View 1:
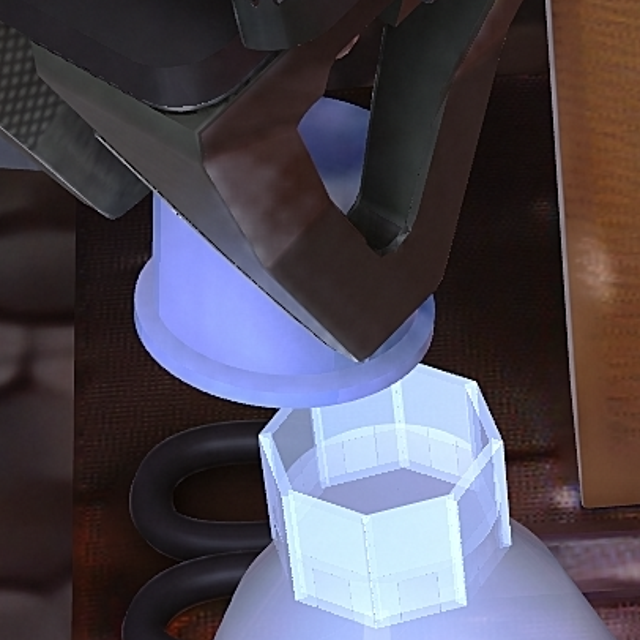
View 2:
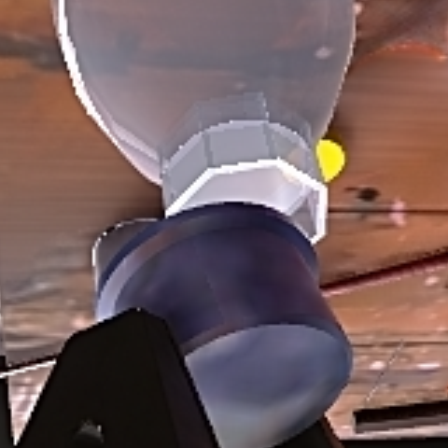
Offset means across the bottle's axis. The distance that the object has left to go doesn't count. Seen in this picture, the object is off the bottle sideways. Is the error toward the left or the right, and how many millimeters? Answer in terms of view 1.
Toward the left, 9.0 mm

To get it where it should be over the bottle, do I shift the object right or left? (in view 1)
right

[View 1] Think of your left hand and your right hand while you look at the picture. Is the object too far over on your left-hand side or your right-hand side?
It's too far over on the left-hand side.

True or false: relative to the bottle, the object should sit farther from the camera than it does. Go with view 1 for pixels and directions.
False

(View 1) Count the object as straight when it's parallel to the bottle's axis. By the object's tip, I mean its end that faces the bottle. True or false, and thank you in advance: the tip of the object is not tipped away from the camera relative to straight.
True

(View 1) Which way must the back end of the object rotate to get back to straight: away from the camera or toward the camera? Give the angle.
Toward the camera, 4°

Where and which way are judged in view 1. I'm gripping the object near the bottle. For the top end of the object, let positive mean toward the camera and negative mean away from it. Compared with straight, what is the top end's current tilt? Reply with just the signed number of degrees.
-4

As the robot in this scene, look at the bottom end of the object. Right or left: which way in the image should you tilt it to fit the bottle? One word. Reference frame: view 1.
right

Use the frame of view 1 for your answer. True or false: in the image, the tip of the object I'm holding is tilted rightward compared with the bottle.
False
